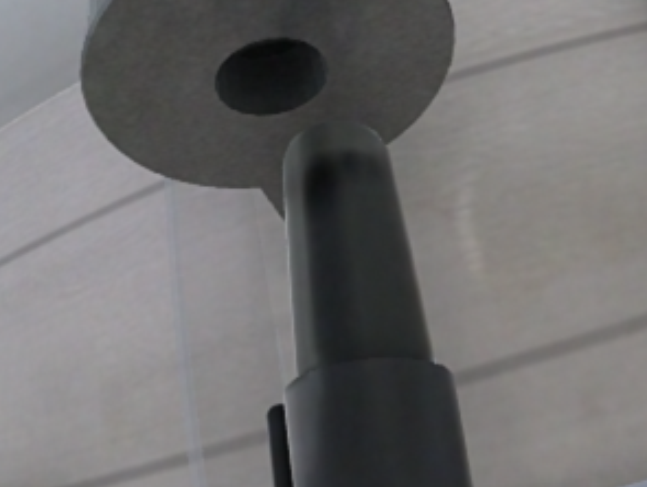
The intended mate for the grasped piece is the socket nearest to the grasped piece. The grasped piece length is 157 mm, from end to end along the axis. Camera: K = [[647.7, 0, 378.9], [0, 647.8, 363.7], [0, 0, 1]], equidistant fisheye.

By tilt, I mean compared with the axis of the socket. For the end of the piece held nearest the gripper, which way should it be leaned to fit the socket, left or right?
right
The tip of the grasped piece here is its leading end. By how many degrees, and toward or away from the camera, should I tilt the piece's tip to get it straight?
2 degrees, toward the camera.
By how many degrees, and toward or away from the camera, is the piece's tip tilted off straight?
2 degrees, away from the camera.
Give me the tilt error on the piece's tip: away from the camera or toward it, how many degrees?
Away from the camera, 2°
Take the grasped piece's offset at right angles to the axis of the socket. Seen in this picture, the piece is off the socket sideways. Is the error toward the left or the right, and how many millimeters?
Toward the right, 5.9 mm
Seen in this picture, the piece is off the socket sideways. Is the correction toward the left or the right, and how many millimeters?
Toward the left, 5.9 mm
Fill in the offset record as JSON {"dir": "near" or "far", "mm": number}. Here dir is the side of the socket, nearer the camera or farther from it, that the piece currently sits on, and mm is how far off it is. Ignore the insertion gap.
{"dir": "far", "mm": 4.2}
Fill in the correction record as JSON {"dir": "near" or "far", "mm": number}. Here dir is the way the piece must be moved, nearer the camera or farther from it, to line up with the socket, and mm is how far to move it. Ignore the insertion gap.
{"dir": "near", "mm": 4.2}
